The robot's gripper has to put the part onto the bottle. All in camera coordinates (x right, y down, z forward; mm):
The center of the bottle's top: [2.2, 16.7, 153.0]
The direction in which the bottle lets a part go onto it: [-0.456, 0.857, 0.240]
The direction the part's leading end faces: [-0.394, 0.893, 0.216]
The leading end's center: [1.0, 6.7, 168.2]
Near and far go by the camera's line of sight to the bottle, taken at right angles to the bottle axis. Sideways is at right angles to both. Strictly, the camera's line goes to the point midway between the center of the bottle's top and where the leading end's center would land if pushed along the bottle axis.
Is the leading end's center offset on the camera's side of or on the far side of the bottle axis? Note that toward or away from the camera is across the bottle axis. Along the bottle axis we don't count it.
Far side

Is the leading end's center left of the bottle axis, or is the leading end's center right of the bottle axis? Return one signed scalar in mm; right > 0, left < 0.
-7

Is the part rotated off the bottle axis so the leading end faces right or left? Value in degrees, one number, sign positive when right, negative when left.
4

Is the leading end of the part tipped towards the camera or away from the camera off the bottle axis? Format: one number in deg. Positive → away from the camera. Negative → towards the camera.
-1
